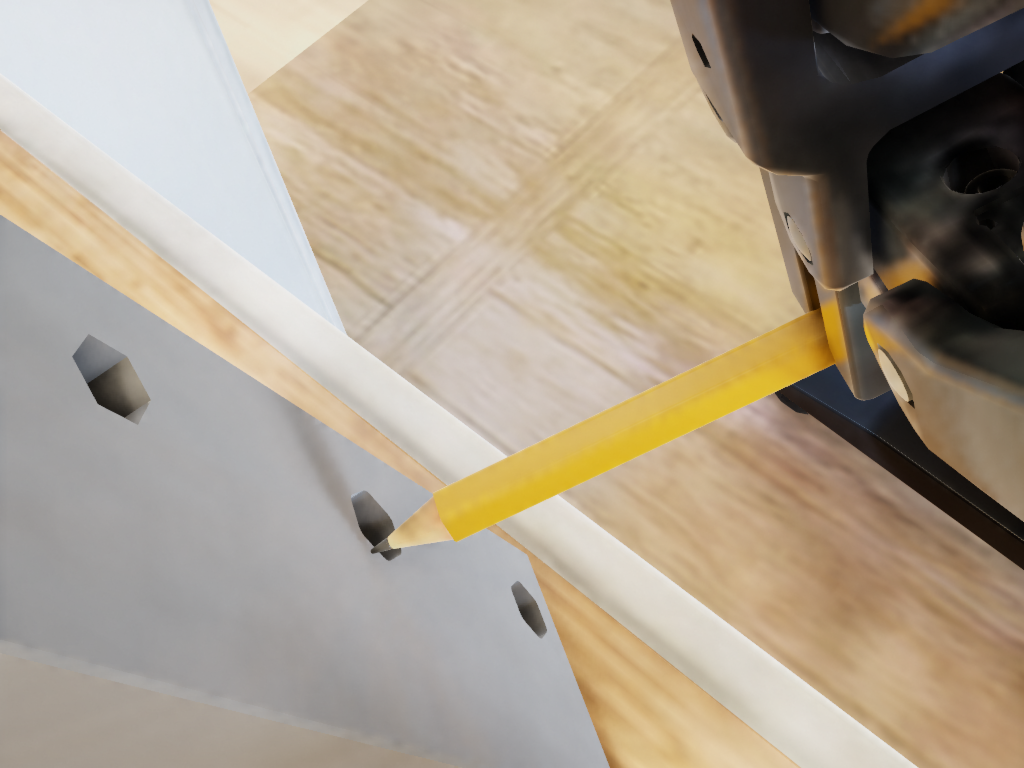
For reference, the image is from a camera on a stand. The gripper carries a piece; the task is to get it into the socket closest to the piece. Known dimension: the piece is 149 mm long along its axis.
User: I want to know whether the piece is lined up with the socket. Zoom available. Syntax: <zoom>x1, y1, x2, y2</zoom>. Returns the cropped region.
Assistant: <zoom>220, 390, 560, 730</zoom>
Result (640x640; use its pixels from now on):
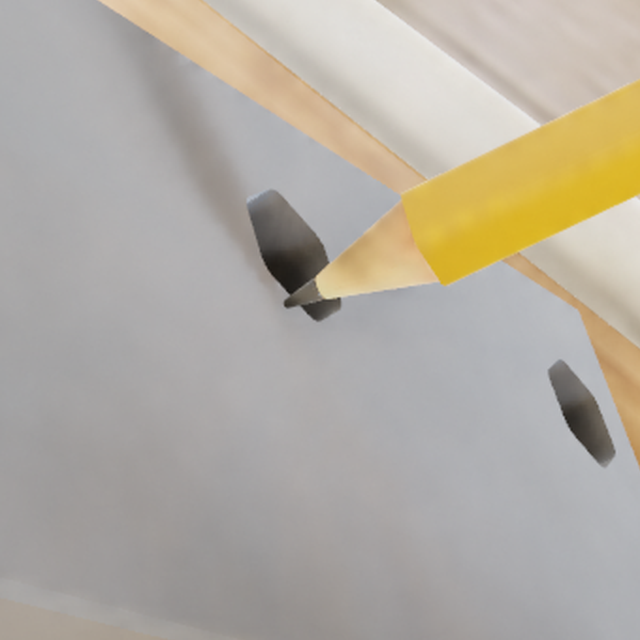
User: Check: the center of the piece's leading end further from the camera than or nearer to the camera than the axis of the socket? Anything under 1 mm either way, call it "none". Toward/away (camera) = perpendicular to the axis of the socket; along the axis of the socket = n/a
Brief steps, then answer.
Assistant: Leading end at (284, 305), socket at (294, 253)
Gap along the axis ≈ 0.3 mm
Pushed straight in, it lands at (281, 307)
Its miss has a component of 38.6 px nearer to the camera
Scale that way ≈ 5.22 px/mm
Offset = 38.6 / 5.22 = 7.4 mm
=> Nearer
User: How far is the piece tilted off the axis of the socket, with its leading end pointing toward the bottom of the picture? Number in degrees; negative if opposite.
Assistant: -5
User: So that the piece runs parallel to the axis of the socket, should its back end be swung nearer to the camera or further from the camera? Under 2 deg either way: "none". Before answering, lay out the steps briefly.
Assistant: Leading end at (284, 305)
20 mm back along its center line: (529, 188)
If it were straight, that would be at (513, 170)
The difference has a component of 5.3 px further from the camera
At about 3.75 px/mm, that's 5.3 / 3.75 = 1.4 mm
Its back end leans asin(1.4 / 20) = 4° that way, so its leading end points nearer to the camera
=> Nearer
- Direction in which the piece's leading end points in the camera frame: [-0.89, 0.44, 0.14]
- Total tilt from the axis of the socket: 6 deg
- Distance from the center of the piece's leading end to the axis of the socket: 7.9 mm
